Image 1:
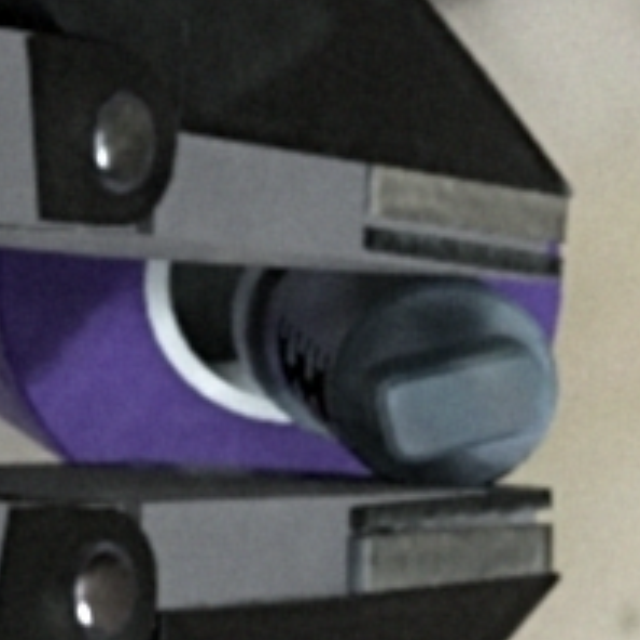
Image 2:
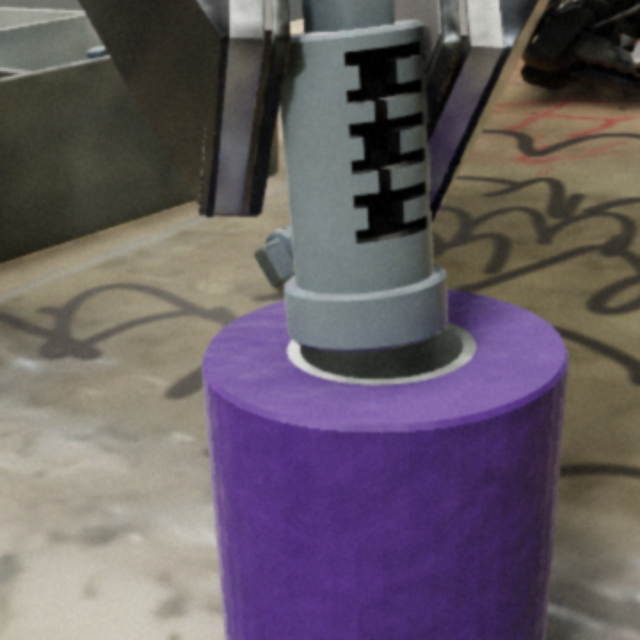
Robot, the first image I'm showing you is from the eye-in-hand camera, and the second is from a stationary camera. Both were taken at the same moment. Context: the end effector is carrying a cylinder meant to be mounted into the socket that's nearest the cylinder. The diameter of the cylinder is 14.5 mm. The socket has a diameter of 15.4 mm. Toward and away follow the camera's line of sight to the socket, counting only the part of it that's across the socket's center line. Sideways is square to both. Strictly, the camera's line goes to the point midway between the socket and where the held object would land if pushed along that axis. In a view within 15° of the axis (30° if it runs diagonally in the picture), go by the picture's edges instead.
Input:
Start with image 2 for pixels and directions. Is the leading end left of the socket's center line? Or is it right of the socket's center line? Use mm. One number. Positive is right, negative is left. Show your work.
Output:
Leading end at (367, 329), socket at (380, 346)
Gap along the axis ≈ 2.9 mm
Pushed straight in, it lands at (367, 359)
Its miss has a component of 13.1 px left
Scale that way ≈ 10.7 px/mm
Offset = 13.1 / 10.7 = 1.2 mm
Answer: -1.2
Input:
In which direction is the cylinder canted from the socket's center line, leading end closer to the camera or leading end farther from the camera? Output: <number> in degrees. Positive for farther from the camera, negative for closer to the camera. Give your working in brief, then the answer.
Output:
If it were straight, the cylinder would be seen about 68° from end-on
It's seen about 74° from end-on
Its back end leans 74 - 68 = 6° farther from the camera, so its leading end points closer to the camera
Answer: -6
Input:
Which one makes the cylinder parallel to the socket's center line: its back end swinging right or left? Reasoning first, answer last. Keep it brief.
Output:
Leading end at (367, 329)
20 mm back along its center line: (352, 103)
If it were straight, that would be at (365, 106)
The difference has a component of 12.7 px left
At about 11.94 px/mm, that's 12.7 / 11.94 = 1.1 mm
Its back end leans asin(1.1 / 20) = 3° that way, so its leading end points right
Answer: right
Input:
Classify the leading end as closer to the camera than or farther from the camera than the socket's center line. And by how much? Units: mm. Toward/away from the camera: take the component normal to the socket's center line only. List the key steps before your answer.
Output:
Image 2: leading end at (367, 329), socket at (380, 346)
Image 1: leading end at (356, 319), socket at (298, 284)
Let g be the gap along the axis, d the offset away from image 2's camera, and s the offset to the right in image 2
s ≈ -1.2 mm
In image 2 it looks 1.5 mm out along the axis: 0.92 g + 0.38 d = 1.5
In image 1 it looks 3.9 mm out along the axis: 0.29 g - 0.94 d - 0.15 s = 3.9
Solving: g = 2.9 mm, d = -3.1 mm
Answer: 3.1 mm closer
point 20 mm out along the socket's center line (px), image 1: (399, 323)
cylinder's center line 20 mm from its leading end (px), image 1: (424, 372)
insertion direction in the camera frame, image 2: [0.08, 0.88, 0.48]
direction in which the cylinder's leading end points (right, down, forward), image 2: [0.12, 0.92, 0.38]
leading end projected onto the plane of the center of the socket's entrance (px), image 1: (342, 313)
